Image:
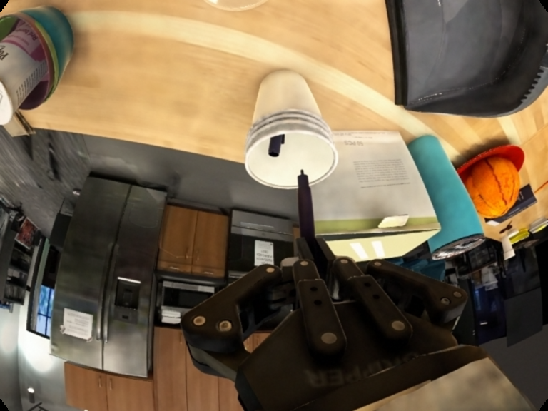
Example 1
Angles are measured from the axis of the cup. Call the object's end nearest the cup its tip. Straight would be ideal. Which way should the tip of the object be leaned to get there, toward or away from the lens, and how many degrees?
Away from the lens, 4°
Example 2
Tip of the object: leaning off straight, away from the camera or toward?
Toward
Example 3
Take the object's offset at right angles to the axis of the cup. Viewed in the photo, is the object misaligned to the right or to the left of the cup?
Right
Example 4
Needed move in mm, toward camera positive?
3.9 mm
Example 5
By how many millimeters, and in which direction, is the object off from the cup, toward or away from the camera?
3.9 mm away from the camera
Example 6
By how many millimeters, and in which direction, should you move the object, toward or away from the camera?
3.9 mm toward the camera
